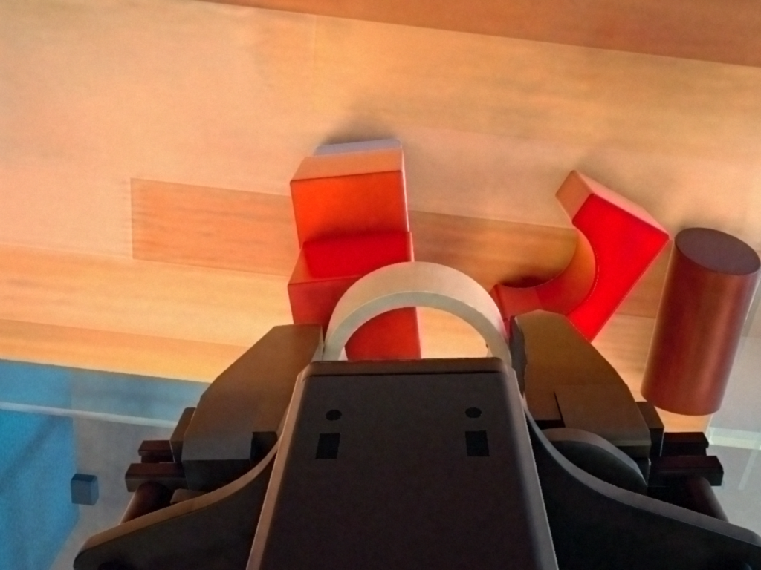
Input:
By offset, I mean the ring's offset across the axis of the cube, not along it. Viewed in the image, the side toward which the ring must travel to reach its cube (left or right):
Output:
Left

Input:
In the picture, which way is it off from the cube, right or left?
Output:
right

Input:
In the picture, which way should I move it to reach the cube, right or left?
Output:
left

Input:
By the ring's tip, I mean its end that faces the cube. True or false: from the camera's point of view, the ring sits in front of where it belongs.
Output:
True

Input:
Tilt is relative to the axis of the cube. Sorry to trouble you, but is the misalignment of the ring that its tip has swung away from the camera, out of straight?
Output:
No

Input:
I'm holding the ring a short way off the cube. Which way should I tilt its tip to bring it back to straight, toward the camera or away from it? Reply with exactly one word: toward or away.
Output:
away

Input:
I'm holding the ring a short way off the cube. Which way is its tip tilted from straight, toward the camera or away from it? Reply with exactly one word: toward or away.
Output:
toward
